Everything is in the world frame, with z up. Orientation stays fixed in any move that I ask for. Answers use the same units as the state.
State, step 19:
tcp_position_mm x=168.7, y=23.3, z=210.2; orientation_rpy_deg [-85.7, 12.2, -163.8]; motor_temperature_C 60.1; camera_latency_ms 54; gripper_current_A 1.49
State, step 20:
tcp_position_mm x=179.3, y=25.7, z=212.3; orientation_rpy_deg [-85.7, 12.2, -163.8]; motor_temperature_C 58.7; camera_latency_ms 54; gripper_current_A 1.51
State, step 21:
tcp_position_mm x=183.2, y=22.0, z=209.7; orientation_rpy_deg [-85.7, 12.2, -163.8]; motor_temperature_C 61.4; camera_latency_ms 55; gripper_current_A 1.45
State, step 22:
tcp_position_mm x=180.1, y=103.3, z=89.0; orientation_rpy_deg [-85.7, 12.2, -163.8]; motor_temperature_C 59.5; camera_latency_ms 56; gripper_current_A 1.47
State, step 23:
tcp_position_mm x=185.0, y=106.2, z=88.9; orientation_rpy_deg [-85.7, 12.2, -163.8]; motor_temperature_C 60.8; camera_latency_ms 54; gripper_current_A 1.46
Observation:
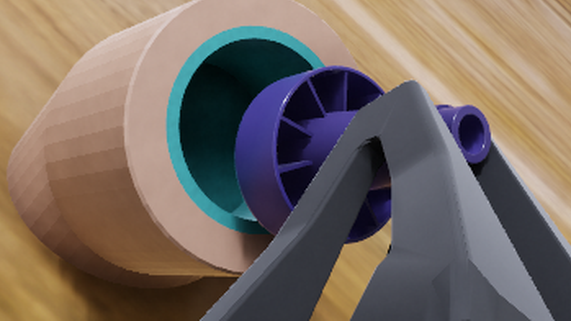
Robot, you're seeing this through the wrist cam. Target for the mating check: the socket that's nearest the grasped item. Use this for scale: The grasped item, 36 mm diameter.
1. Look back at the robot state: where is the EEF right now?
x=185.0, y=106.2, z=88.9
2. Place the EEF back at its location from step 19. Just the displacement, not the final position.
x=-16.3, y=-82.9, z=121.3
